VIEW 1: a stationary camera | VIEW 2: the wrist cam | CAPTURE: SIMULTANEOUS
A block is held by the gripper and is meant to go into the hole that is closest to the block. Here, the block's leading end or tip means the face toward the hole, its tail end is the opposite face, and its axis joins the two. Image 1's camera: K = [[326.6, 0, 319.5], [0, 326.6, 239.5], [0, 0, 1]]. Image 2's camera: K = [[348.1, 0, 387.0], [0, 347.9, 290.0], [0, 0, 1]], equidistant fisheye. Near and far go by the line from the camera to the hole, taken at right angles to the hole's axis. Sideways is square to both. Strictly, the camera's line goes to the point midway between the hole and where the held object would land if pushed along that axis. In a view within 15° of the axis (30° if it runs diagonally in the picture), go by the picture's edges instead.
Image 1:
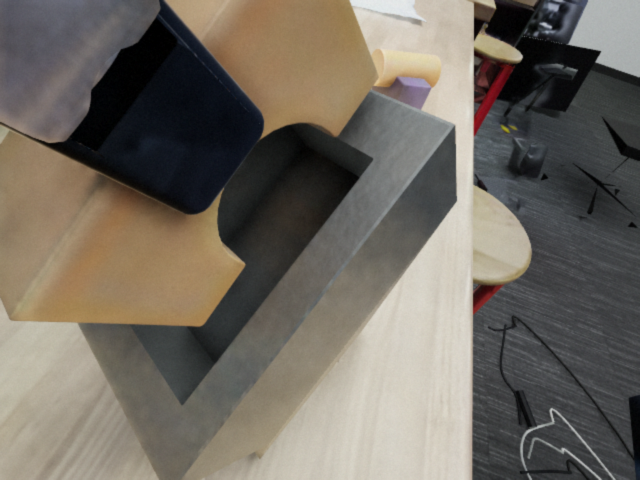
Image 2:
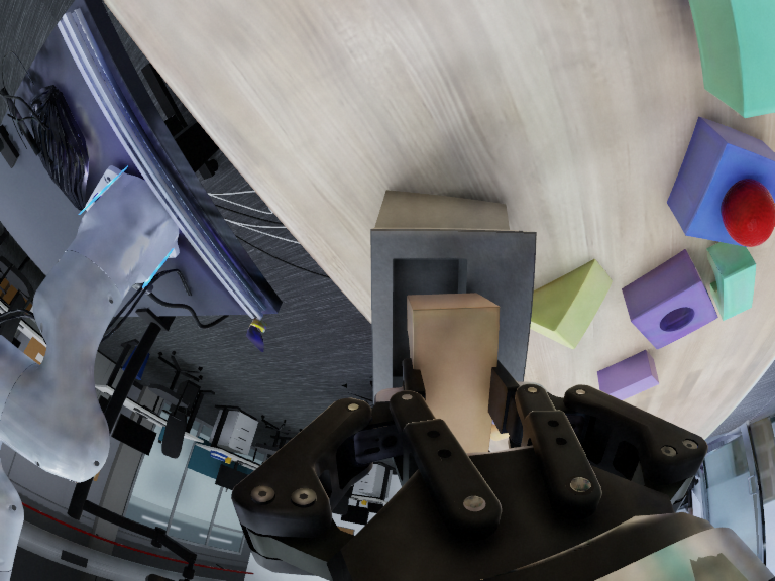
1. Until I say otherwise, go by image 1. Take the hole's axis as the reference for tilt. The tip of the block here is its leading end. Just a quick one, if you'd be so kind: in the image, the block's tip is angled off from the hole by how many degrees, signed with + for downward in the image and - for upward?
-2°
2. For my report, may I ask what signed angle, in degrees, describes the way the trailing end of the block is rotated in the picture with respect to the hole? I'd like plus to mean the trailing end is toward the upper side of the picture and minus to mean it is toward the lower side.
-2°
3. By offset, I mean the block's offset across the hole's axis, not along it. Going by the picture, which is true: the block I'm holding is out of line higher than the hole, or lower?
higher
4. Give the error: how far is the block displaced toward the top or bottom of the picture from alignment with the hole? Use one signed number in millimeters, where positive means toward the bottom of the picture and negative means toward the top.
-17 mm
